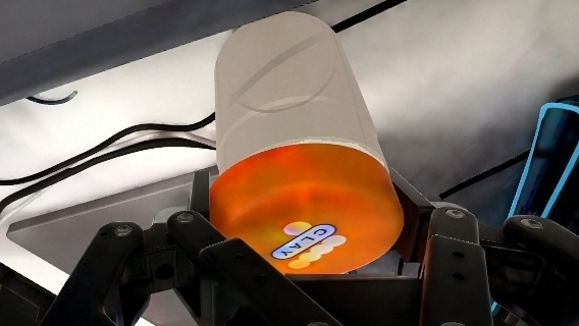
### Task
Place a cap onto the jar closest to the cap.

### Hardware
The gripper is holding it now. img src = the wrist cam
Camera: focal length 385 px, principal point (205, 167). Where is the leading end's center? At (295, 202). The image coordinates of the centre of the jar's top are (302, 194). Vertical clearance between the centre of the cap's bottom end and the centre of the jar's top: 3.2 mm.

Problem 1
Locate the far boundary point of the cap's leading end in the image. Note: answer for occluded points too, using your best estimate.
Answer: (303, 243)

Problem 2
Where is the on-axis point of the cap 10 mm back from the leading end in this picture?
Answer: (299, 224)

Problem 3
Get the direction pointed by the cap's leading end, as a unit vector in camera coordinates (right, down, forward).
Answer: [-0.01, -0.78, 0.63]

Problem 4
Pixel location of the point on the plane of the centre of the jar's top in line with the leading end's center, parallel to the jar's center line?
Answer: (294, 196)

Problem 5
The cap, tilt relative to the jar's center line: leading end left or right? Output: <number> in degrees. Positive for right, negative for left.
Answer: 0

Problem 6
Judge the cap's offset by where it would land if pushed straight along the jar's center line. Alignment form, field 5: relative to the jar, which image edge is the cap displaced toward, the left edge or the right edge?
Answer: Left edge

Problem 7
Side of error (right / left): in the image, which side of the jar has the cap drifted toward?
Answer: Left

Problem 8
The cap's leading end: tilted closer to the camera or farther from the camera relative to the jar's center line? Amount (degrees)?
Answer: 1° closer
